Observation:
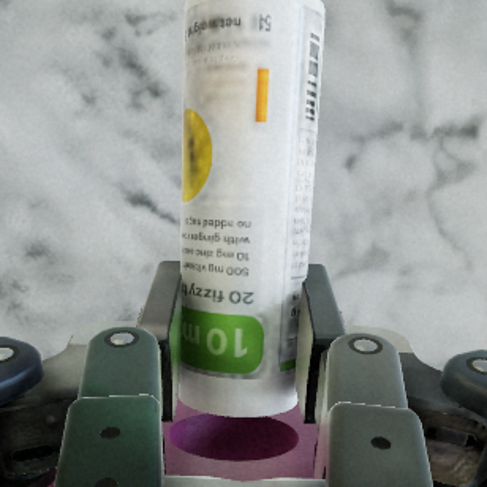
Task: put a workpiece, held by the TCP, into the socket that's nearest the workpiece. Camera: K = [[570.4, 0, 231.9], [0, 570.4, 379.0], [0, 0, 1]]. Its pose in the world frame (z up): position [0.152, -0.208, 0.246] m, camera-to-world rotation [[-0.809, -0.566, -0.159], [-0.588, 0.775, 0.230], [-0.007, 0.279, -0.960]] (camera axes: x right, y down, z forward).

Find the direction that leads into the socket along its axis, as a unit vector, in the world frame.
[-0.56, 0.83, 0.00]
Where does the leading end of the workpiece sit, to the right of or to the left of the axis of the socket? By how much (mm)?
Right, 0.8 mm
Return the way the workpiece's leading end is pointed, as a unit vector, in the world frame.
[-0.56, 0.83, 0.00]
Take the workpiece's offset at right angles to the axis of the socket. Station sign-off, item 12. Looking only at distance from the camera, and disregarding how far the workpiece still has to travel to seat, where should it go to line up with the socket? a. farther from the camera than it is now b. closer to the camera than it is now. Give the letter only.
b
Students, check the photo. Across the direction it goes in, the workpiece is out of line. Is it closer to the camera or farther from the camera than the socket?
Farther
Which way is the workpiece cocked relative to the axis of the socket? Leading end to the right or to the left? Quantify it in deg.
0°
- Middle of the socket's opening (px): [233, 433]
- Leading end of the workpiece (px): [238, 396]
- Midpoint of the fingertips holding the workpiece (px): [241, 299]
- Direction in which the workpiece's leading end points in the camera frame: [-0.04, 0.96, 0.28]
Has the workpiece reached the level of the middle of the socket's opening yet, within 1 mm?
No
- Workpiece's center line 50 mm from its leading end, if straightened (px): [247, 177]
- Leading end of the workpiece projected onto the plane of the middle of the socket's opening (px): [237, 426]
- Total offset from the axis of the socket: 5.2 mm
